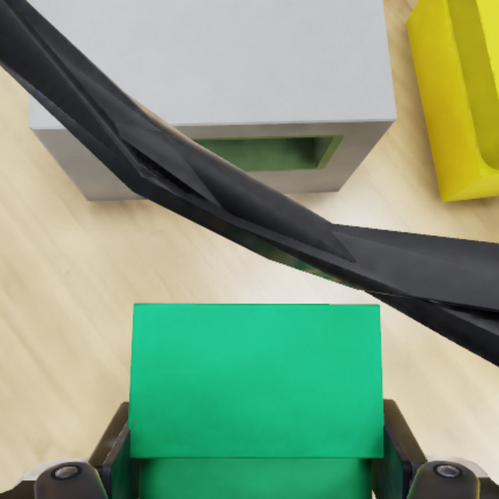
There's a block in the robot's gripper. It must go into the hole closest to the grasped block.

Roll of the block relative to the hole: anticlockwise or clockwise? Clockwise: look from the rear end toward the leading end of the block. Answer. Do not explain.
anticlockwise
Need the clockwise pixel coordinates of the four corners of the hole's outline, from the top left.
[143, 141], [334, 136], [316, 168], [153, 173]
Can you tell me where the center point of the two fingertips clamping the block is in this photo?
[256, 430]
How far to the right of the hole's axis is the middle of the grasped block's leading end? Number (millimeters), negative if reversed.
+2.9
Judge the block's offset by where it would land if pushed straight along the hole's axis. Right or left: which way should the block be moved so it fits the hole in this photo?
left
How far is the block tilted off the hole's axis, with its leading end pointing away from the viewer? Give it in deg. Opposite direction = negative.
-1.0
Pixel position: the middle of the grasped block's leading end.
[257, 307]
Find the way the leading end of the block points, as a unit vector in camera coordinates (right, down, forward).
[0.00, -0.99, 0.17]
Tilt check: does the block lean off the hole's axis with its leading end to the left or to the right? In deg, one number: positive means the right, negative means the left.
+4.2
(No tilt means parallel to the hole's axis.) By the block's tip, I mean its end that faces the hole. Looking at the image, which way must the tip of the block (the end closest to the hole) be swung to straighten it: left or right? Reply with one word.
left
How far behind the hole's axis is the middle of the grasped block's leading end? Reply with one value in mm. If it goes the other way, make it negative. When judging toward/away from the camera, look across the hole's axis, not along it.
-32.8
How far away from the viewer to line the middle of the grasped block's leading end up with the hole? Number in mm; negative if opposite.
+32.8
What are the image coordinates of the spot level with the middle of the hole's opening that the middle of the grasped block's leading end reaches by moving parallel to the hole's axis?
[244, 117]
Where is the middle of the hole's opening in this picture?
[238, 156]
